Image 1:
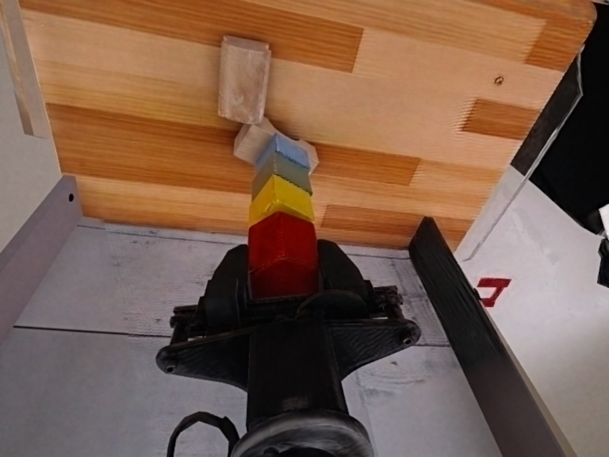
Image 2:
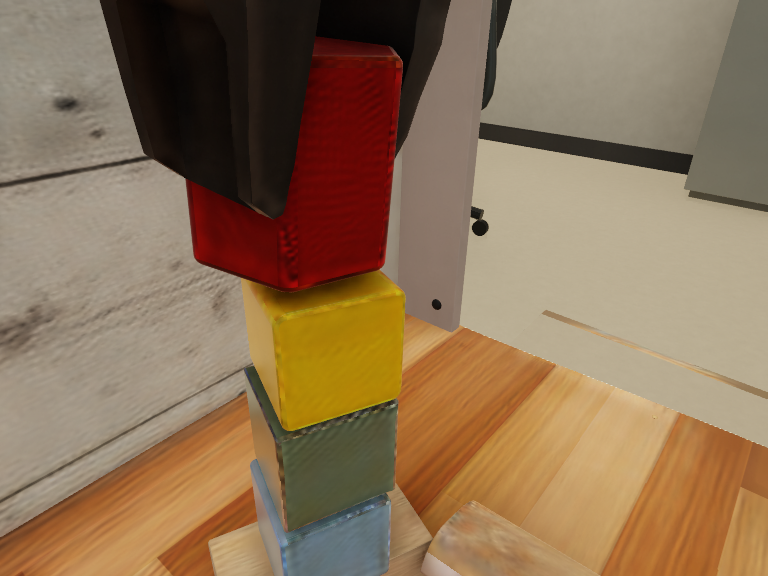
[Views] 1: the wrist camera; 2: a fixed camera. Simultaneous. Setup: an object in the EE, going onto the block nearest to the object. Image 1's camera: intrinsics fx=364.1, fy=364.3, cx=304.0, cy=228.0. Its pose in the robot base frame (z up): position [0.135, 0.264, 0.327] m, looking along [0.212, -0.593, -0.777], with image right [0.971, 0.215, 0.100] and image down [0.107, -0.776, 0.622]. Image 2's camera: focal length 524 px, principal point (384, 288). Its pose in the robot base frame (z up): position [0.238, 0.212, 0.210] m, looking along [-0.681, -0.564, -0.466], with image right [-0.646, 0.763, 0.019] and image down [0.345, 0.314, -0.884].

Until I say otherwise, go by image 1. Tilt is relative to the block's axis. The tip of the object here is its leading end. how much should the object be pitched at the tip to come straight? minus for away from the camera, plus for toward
+4°

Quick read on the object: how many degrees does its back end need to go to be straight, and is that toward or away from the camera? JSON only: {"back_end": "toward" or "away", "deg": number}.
{"back_end": "away", "deg": 4}

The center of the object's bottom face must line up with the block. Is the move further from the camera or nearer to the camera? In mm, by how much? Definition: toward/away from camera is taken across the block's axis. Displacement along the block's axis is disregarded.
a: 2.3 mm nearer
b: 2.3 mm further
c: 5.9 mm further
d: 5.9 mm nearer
d
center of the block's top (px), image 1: (281, 227)
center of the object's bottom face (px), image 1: (282, 240)
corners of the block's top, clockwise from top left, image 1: (275, 199), (315, 220), (287, 252), (247, 234)
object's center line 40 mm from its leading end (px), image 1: (286, 288)
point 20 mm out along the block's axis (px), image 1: (283, 250)
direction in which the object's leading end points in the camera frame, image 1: [-0.09, -0.57, 0.82]
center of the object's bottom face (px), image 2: (295, 246)
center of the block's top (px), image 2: (318, 272)
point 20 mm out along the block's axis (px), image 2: (314, 183)
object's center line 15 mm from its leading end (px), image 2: (295, 180)
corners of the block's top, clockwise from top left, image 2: (239, 257), (351, 239), (406, 288), (275, 317)
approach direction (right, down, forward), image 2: [-0.02, 0.88, 0.47]
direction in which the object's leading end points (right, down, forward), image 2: [-0.08, 0.87, 0.49]
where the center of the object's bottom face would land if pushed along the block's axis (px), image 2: (296, 266)
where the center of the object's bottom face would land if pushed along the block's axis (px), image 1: (282, 235)
